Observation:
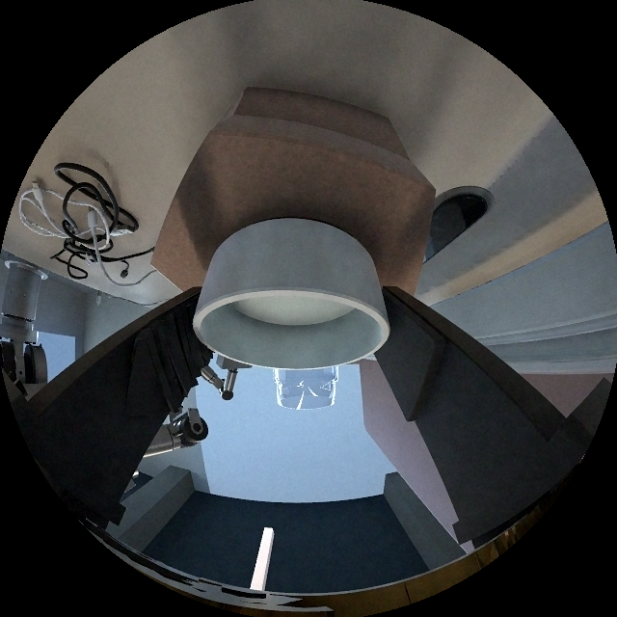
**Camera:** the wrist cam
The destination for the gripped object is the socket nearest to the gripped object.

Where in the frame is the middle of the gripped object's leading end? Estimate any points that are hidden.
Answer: [292, 284]

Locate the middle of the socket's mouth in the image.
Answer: [292, 279]

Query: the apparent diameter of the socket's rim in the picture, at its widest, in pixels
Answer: 154 px

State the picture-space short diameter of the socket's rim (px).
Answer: 99 px

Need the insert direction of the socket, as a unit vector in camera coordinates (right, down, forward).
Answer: [-0.02, -0.87, 0.49]

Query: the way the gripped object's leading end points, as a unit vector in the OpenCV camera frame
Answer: [-0.01, -0.86, 0.51]

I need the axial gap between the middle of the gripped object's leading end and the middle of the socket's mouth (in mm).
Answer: 8 mm

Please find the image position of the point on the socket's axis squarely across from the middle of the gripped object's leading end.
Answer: [292, 294]

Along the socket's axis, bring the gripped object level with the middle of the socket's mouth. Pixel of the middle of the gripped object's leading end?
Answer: [292, 269]

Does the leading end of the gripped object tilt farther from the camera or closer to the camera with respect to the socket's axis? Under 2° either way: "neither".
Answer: neither

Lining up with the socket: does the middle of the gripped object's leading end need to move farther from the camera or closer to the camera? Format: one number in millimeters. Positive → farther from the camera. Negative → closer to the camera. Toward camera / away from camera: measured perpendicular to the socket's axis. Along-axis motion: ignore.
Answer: 8

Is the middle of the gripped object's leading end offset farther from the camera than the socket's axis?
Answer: No

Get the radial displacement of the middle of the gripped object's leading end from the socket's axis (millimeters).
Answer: 8 mm
